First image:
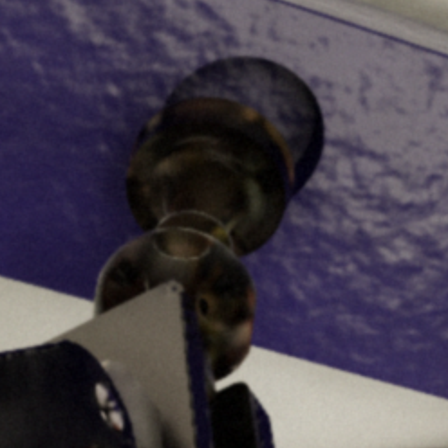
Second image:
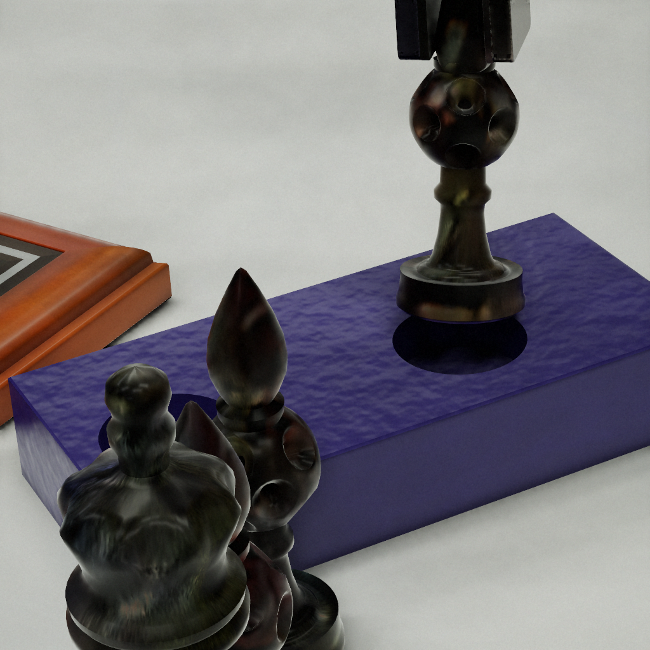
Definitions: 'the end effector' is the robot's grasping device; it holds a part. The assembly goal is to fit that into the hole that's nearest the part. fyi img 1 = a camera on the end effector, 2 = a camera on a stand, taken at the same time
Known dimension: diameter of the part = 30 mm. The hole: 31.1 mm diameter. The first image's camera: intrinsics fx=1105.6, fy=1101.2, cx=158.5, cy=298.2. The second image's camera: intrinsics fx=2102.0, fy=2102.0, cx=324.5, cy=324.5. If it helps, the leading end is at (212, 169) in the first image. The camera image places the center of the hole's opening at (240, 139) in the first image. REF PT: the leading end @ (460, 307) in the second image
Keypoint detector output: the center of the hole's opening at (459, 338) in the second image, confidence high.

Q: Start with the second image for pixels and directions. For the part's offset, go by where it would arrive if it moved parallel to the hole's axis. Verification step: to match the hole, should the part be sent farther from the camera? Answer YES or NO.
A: NO
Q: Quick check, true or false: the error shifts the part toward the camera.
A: False
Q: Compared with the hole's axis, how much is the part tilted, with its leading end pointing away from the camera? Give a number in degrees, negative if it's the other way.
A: -14
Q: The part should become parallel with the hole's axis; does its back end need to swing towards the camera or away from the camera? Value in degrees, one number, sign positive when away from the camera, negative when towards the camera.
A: -14
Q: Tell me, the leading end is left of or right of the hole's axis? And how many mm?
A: right, 0.3 mm
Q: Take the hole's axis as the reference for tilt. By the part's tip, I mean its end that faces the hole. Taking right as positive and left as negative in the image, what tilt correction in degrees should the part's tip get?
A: 2°
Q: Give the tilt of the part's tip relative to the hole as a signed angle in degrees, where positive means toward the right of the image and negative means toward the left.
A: -2°
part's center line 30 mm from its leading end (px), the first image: (185, 257)
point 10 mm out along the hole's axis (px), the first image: (245, 158)
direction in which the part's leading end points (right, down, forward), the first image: [0.18, -0.57, 0.80]
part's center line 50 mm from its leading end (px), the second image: (466, 95)
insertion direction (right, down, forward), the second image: [0.05, 0.86, 0.51]
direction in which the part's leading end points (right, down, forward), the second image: [-0.01, 0.95, 0.30]
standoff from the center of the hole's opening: 4.4 mm
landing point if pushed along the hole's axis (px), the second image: (460, 323)
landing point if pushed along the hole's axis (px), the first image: (211, 161)
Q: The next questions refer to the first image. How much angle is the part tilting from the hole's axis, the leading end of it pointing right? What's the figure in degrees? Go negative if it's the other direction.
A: 13
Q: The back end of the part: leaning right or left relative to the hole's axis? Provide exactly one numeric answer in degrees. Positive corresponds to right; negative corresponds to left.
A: -13
